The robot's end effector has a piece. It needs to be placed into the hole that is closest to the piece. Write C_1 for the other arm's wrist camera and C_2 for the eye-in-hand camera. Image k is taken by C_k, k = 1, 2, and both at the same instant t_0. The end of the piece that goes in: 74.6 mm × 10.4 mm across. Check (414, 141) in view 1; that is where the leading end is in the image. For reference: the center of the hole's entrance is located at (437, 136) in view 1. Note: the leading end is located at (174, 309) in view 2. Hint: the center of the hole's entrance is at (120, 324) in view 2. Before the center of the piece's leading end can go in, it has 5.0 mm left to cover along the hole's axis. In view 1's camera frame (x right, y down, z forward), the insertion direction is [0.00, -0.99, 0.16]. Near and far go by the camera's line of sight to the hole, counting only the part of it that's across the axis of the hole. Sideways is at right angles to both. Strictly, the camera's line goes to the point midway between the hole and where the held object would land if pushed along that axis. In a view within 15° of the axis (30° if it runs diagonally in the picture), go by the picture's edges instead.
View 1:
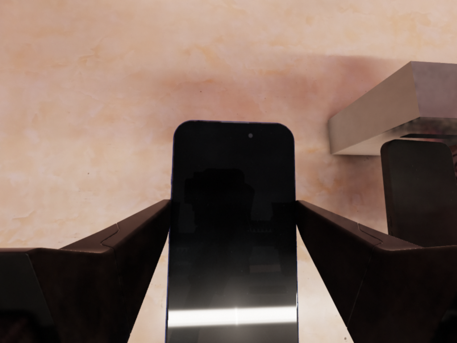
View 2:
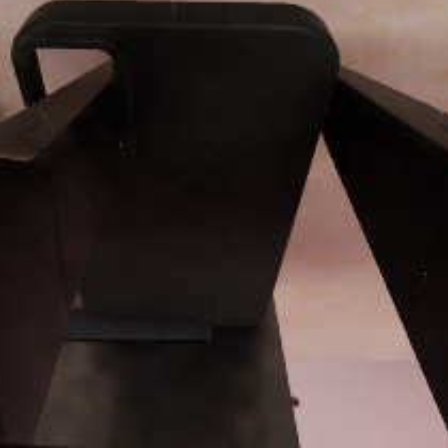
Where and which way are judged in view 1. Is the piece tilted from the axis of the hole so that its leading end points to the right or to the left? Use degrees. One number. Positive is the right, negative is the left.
1
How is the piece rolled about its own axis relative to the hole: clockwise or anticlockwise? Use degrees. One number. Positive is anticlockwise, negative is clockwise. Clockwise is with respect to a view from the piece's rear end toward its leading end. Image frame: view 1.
-2
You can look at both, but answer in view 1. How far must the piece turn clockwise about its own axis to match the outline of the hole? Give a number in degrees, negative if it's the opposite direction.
-2
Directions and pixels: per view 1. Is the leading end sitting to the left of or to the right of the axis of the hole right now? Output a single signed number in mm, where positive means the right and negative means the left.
-17.3
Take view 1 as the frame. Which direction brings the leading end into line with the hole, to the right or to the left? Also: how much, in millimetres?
17.3 mm right
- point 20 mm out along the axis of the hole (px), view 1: (440, 155)
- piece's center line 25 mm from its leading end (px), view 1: (417, 164)
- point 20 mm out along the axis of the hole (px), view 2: (114, 303)
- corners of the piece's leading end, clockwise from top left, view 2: (105, 292), (245, 299), (247, 328), (100, 320)
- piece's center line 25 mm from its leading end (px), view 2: (174, 281)
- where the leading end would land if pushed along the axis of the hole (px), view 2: (174, 314)
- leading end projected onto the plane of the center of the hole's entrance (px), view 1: (413, 137)
